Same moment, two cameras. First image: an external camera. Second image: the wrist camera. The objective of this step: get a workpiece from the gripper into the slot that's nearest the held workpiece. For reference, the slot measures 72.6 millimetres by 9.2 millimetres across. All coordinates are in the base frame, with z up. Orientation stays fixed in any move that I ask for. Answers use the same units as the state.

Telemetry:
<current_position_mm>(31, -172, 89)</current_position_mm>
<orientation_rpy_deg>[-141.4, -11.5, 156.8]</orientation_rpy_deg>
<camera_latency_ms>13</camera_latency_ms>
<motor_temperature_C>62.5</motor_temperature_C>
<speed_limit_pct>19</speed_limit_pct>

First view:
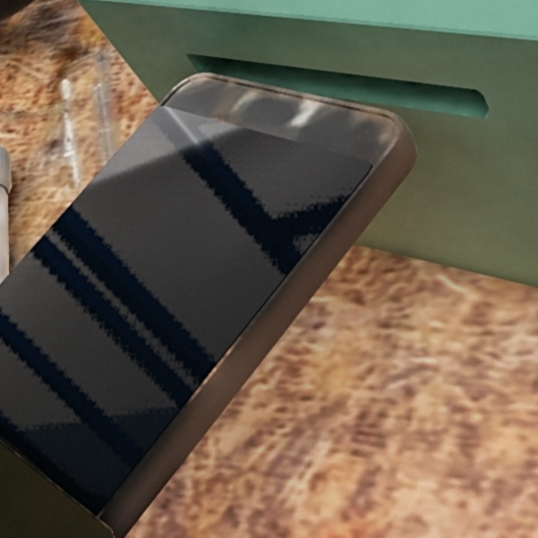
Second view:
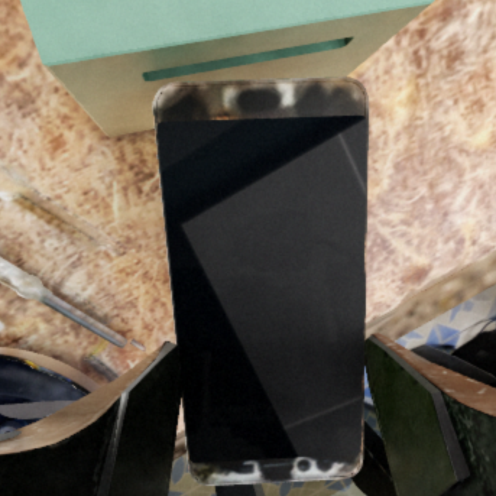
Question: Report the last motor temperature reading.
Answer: 62.5 C
